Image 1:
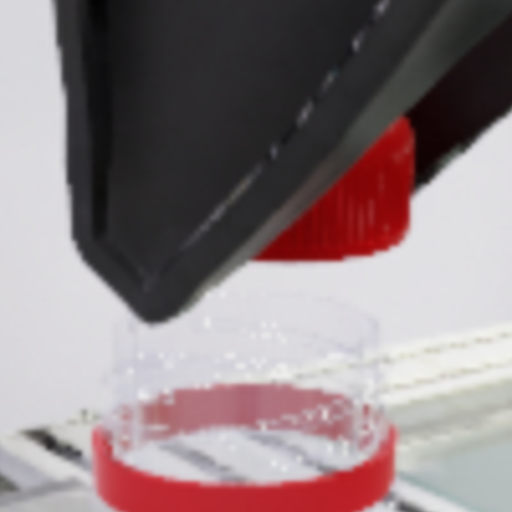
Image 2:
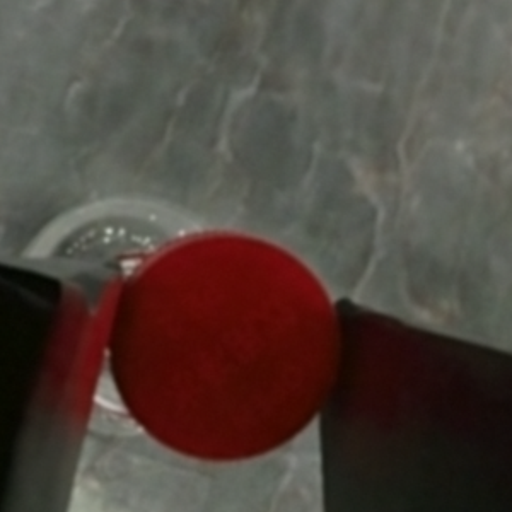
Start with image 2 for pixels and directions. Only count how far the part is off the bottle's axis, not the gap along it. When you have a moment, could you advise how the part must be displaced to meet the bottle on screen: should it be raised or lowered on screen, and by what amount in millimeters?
Lowered, 2.5 mm
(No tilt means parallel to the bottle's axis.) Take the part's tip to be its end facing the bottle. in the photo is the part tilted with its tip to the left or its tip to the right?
right
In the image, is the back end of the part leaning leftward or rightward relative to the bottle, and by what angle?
Leftward, 2°
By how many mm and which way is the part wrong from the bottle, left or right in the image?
8.3 mm right
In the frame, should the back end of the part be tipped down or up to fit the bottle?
up
